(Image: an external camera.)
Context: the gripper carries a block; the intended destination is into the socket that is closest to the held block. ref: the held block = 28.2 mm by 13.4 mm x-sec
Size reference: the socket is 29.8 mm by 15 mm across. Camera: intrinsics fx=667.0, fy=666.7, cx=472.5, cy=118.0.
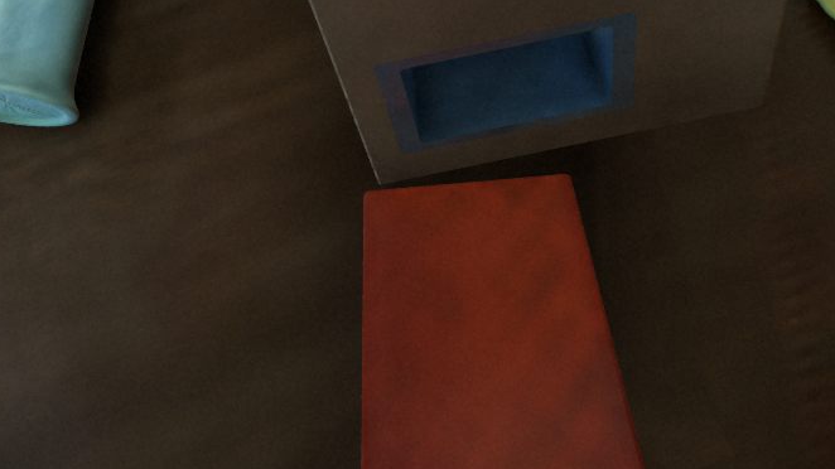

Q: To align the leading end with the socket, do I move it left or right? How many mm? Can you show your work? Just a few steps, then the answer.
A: Leading end at x=468, y=209, socket at x=511, y=87
Gap along the axis ≈ 11.8 mm
Pushed straight in, it lands at x=457, y=149
Its miss has a component of 66.3 px left
Scale that way ≈ 6.67 px/mm
Offset = 66.3 / 6.67 = 9.9 mm
So: right, 9.9 mm

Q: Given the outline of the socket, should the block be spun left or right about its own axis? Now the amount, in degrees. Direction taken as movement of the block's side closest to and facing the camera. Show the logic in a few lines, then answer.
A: Across its leading end, its midline runs from x=369, y=217 to x=565, y=200
Matched to the socket, that would run from x=371, y=225 to x=566, y=193
So it's rolled about 7° right
So: left, 7°

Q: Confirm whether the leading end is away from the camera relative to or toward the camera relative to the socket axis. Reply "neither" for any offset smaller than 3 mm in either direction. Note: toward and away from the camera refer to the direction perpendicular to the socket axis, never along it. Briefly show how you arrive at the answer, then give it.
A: Leading end at x=468, y=209, socket at x=511, y=87
Gap along the axis ≈ 11.8 mm
Pushed straight in, it lands at x=457, y=149
Its miss has a component of 47.9 px away from the camera
Scale that way ≈ 4.71 px/mm
Offset = 47.9 / 4.71 = 10.2 mm
So: away

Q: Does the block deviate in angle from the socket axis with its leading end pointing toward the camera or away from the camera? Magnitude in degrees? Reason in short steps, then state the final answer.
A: If it were straight, the block would be seen about 52° from end-on
It's seen about 55° from end-on
Its tail end leans 55 - 52 = 3° away from the camera, so its leading end points toward the camera
So: toward, 3°

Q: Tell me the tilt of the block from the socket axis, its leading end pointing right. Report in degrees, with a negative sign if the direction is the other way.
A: 3

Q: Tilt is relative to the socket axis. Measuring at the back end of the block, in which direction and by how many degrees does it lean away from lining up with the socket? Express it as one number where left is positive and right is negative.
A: +3°

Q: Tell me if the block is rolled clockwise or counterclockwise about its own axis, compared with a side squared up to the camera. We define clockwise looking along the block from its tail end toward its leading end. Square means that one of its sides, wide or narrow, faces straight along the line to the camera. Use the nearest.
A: clockwise

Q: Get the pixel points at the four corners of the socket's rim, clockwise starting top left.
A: x=399, y=69, x=613, y=25, x=612, y=103, x=420, y=143

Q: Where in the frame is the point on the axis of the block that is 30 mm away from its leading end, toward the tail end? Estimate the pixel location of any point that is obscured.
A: x=494, y=428

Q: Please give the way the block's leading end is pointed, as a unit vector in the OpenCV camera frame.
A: [-0.10, -0.73, 0.68]

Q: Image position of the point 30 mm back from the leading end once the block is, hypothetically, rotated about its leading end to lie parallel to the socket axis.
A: x=506, y=421
